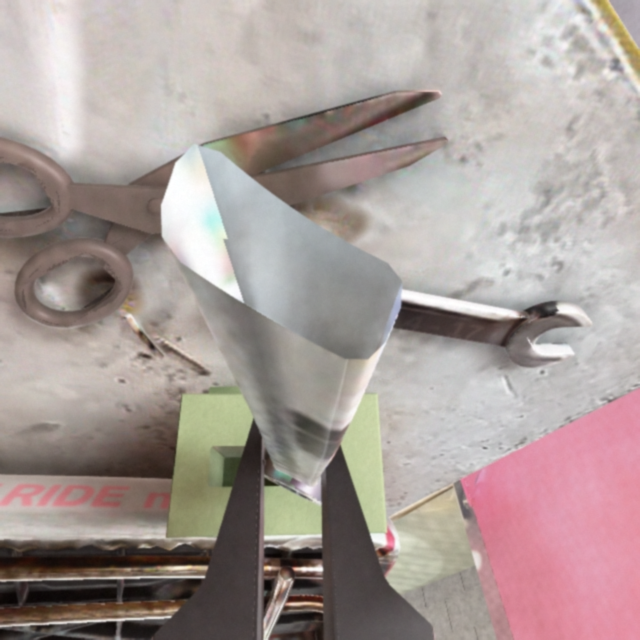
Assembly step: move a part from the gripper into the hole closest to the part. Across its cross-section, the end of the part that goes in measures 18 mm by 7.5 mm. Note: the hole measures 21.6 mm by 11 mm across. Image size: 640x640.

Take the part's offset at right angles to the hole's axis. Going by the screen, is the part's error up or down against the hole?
The error is down on the screen.
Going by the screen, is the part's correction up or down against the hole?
The correction is up on the screen.
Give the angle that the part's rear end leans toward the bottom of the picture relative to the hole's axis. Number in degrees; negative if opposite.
-1
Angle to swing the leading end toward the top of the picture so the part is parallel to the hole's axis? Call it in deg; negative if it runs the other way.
1
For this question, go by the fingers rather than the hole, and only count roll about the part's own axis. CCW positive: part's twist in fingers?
-27°
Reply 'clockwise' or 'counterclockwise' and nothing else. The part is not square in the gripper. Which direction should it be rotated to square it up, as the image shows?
counterclockwise
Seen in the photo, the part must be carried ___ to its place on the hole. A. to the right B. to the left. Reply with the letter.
B
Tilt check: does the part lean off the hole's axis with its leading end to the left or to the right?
right
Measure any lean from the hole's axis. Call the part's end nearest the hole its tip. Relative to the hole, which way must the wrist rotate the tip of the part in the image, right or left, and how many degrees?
Left, 2 degrees
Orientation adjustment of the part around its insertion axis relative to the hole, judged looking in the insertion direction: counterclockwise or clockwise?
counterclockwise
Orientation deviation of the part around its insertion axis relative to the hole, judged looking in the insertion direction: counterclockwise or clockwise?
clockwise
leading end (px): [296, 476]
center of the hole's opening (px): [247, 465]
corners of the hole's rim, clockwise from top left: [210, 446], [285, 445], [285, 485], [207, 487]
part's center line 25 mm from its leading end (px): [294, 463]
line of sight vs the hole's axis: 7 degrees
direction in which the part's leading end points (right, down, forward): [-0.03, 0.42, 0.91]
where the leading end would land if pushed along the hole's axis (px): [295, 481]
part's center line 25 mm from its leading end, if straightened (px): [298, 466]
